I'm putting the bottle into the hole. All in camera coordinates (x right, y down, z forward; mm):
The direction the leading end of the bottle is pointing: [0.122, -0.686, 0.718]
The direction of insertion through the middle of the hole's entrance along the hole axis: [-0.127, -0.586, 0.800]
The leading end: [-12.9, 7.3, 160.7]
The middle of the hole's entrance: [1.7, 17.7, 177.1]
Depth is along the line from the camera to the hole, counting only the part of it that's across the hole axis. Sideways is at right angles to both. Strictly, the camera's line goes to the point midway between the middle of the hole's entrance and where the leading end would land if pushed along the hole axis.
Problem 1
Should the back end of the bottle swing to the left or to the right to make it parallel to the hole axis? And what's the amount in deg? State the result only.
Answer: Right, 14.9°
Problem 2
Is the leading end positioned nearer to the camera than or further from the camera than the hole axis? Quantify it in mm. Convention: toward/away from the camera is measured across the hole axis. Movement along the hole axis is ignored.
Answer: Nearer, 19 mm
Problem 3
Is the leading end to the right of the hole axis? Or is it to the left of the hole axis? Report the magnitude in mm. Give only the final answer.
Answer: Left, 13 mm
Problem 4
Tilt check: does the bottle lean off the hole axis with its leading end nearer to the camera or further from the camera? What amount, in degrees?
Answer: Nearer, 6.2°
